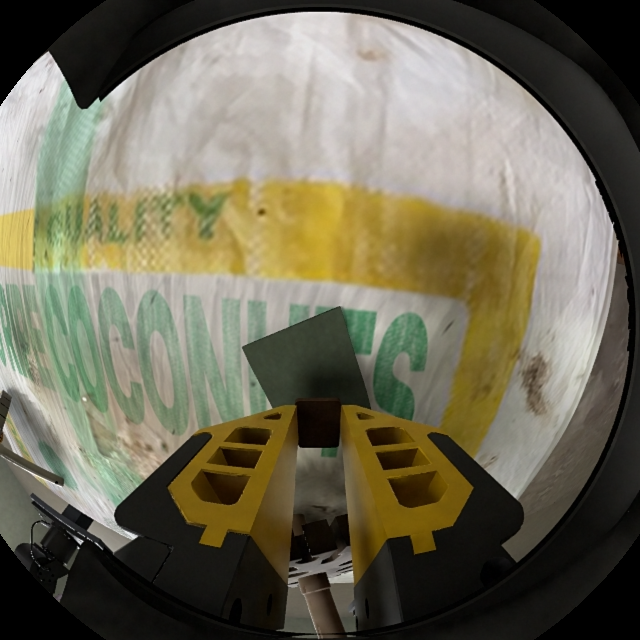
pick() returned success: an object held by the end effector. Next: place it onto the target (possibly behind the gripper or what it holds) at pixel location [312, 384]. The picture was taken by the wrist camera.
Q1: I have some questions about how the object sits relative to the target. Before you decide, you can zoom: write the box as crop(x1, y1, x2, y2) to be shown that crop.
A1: crop(170, 250, 450, 530)
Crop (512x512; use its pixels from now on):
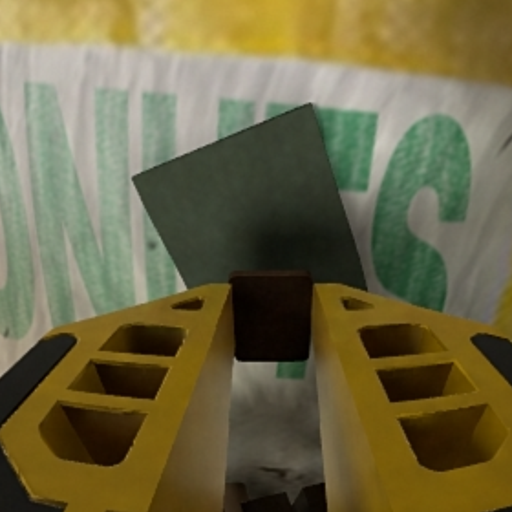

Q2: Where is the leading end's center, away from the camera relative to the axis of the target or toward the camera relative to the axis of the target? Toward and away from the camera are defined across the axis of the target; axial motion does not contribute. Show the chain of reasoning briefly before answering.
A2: Leading end at [271, 316], target at [259, 246]
Gap along the axis ≈ 26.0 mm
Pushed straight on, it lands at [271, 253]
Its miss has a component of 6.6 px away from the camera
Scale that way ≈ 3.43 px/mm
Offset = 6.6 / 3.43 = 1.9 mm
So: Away

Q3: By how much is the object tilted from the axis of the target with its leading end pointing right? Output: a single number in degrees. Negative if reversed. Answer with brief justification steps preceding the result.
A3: Leading end at [271, 316]
10 mm back along its center line: [271, 350]
If it were straight, that would be at [271, 348]
The difference has a component of 0.2 px right
At about 5.36 px/mm, that's 0.2 / 5.36 = 0.0 mm
Its tail end leans asin(0.0 / 10) = 0° that way
So: 0

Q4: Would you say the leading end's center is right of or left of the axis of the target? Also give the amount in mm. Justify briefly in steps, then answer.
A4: Leading end at [271, 316], target at [259, 246]
Gap along the axis ≈ 26.0 mm
Pushed straight on, it lands at [271, 253]
Its miss has a component of 12.1 px right
Scale that way ≈ 4.01 px/mm
Offset = 12.1 / 4.01 = 3.0 mm
So: 3.0 mm right

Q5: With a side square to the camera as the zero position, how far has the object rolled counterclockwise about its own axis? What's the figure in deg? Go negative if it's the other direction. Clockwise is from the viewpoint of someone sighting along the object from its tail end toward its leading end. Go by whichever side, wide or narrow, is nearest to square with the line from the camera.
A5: 1

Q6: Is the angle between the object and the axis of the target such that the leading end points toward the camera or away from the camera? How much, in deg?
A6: 4° toward

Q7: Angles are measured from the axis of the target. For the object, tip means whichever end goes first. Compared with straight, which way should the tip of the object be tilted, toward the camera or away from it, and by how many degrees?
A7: Away from the camera, 4°

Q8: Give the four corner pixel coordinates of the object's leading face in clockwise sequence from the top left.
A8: [228, 270], [312, 269], [309, 355], [235, 356]
